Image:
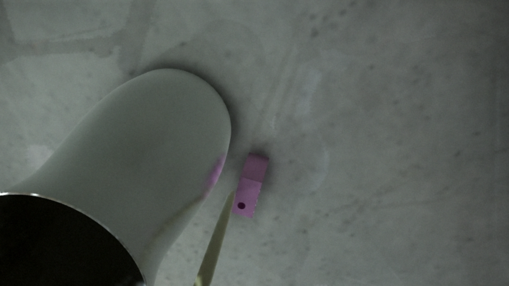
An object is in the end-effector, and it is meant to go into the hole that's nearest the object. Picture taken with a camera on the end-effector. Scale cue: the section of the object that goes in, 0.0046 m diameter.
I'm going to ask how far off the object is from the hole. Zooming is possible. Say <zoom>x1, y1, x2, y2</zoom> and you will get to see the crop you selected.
<zoom>180, 140, 280, 240</zoom>
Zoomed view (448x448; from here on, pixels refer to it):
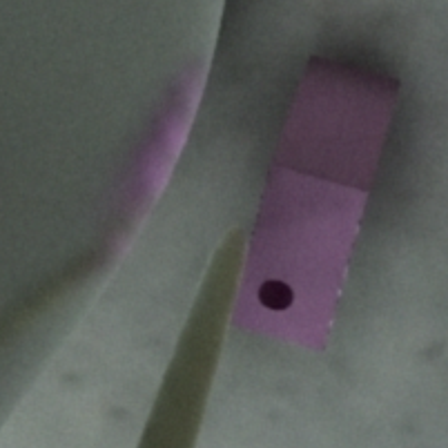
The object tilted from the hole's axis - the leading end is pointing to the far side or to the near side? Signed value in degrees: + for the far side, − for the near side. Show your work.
If it were straight, the object would be seen about 34° from end-on
It's seen about 17° from end-on
Its back end leans 34 - 17 = 17° to the near side, so its leading end points to the far side
=> 17
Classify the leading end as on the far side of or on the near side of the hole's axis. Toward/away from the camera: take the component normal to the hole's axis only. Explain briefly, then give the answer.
Leading end at (236, 232), hole at (275, 295)
Gap along the axis ≈ 1.9 mm
Pushed straight in, it lands at (239, 225)
Its miss has a component of 53.1 px to the near side
Scale that way ≈ 5.72 px/mm
Offset = 53.1 / 5.72 = 9.3 mm
=> Near side
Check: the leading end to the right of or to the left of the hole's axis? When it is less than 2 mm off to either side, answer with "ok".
Left
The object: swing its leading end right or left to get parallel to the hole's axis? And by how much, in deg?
Right, 1°
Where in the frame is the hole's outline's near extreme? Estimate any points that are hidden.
(280, 280)
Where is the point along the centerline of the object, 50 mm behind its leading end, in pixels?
(197, 351)
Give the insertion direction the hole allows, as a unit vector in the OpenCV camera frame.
[0.16, -0.43, 0.89]
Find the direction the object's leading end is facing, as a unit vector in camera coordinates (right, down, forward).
[0.05, -0.18, 0.98]
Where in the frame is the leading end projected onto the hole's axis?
(273, 302)
